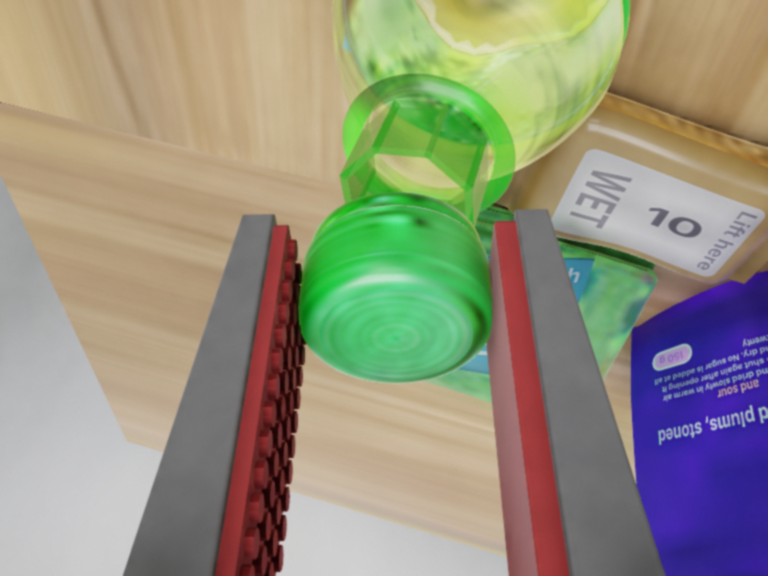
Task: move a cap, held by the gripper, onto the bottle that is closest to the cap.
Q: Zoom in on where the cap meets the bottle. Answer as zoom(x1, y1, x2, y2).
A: zoom(230, 30, 550, 350)
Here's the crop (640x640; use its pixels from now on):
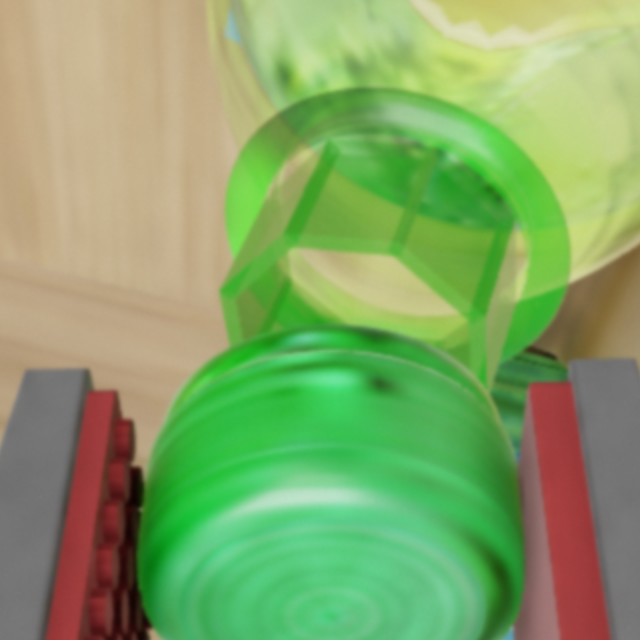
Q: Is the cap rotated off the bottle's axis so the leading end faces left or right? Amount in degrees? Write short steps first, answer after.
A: Leading end at [331, 448]
10 mm back along its center line: [331, 542]
If it were straight, that would be at [297, 537]
The difference has a component of 33.5 px right
At about 12.82 px/mm, that's 33.5 / 12.82 = 2.6 mm
Its back end leans asin(2.6 / 10) = 15° that way, so its leading end points left
Answer: left, 15°
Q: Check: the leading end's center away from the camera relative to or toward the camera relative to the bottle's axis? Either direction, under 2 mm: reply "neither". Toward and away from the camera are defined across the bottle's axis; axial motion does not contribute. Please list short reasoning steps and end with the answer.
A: Leading end at [331, 448], bottle at [353, 347]
Gap along the axis ≈ 9.0 mm
Pushed straight on, it lands at [359, 376]
Its miss has a component of 24.8 px away from the camera
Scale that way ≈ 8.36 px/mm
Offset = 24.8 / 8.36 = 3.0 mm
Answer: away
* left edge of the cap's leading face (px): [163, 417]
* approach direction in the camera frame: [0.28, -0.73, 0.63]
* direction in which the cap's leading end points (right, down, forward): [0.01, -0.76, 0.64]
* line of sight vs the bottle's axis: 44°
